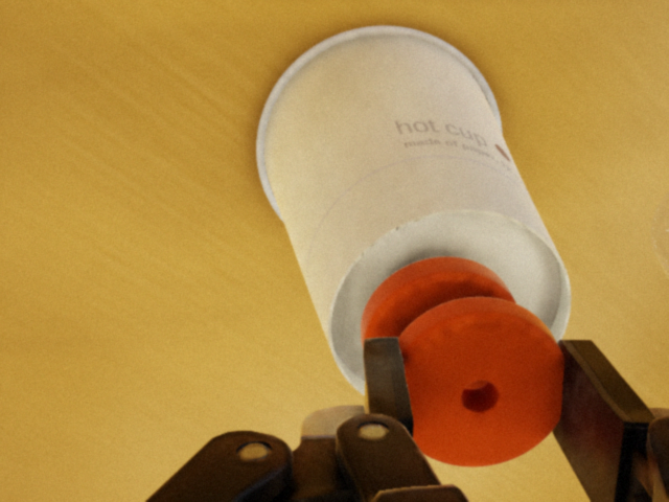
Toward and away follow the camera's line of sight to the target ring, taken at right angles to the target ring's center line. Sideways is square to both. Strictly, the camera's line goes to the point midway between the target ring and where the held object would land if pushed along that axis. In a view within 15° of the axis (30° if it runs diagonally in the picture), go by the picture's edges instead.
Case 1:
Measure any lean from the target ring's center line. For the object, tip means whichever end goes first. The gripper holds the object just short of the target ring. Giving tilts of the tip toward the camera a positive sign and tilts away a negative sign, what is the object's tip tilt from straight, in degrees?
-7.2°

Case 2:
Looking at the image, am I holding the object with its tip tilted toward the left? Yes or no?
No

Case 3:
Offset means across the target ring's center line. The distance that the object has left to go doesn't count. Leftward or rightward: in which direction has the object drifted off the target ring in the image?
Rightward

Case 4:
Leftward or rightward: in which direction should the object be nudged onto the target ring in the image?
Leftward
